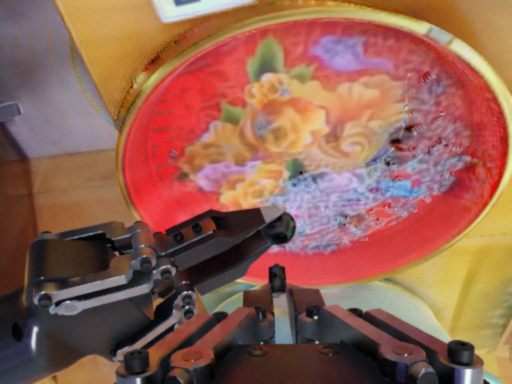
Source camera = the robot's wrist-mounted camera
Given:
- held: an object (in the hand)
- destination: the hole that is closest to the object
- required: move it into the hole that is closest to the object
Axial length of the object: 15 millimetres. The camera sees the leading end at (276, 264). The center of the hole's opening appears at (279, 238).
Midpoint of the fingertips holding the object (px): (277, 285)
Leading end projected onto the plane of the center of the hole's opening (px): (275, 238)
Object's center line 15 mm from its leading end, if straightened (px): (277, 291)
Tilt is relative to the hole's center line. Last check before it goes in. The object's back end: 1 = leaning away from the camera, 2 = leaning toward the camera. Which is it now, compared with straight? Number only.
1
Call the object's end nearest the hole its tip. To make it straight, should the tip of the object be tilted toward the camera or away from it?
The tip should be tilted 12.8° away from the camera.
